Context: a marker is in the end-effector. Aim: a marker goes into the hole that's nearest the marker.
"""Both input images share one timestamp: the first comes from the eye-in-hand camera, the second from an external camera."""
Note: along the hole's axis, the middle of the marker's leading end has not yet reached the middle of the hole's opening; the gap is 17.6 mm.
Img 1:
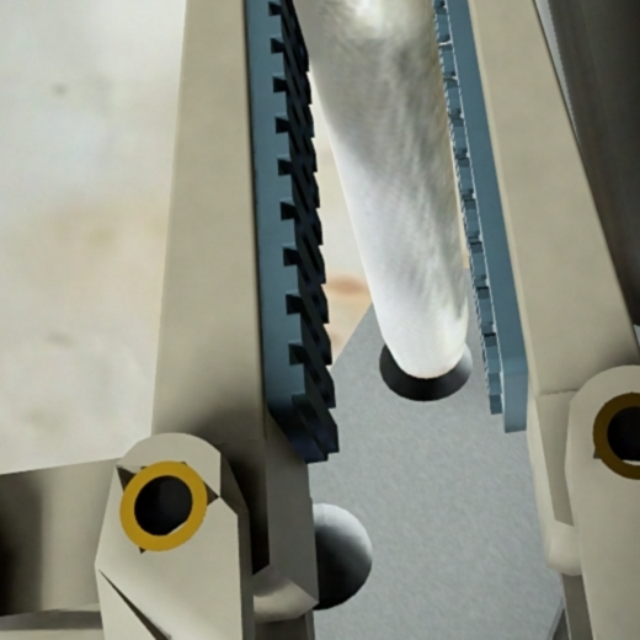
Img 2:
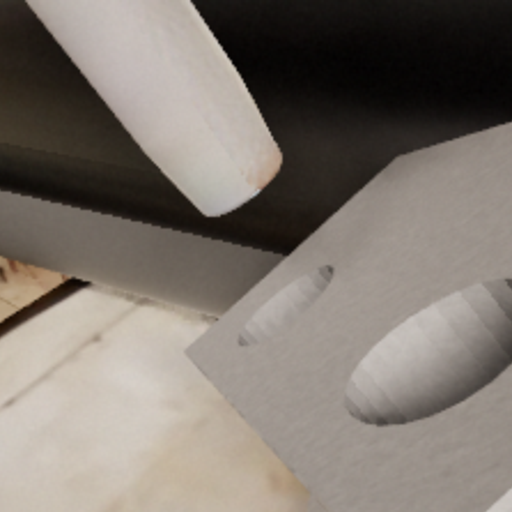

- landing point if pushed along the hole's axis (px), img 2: (325, 290)

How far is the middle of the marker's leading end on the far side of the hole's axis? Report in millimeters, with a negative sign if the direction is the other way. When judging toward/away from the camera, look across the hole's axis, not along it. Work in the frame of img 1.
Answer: -9.6

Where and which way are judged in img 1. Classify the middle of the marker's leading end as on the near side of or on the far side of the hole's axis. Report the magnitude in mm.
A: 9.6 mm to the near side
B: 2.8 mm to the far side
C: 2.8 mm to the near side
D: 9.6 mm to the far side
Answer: A
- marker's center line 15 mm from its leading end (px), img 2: (174, 96)
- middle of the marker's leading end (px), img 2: (244, 191)
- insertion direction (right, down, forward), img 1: [-0.01, 0.72, 0.70]
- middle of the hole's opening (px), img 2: (282, 307)

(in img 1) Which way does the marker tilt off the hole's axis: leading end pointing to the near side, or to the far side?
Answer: far side

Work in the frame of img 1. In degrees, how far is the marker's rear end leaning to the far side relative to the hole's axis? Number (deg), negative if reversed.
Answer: -11
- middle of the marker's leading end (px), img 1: (428, 345)
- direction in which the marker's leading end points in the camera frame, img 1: [0.07, 0.57, 0.82]
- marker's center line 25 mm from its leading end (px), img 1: (414, 274)
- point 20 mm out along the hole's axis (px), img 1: (424, 293)
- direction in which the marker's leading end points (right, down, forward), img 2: [0.61, 0.69, 0.38]

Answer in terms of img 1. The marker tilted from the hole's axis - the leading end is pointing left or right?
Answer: right

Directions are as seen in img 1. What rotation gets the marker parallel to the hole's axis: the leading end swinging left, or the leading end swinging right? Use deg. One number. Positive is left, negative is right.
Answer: 5
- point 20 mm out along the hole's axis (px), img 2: (196, 204)
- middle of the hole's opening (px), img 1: (424, 360)
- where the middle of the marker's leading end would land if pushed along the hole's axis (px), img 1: (428, 403)
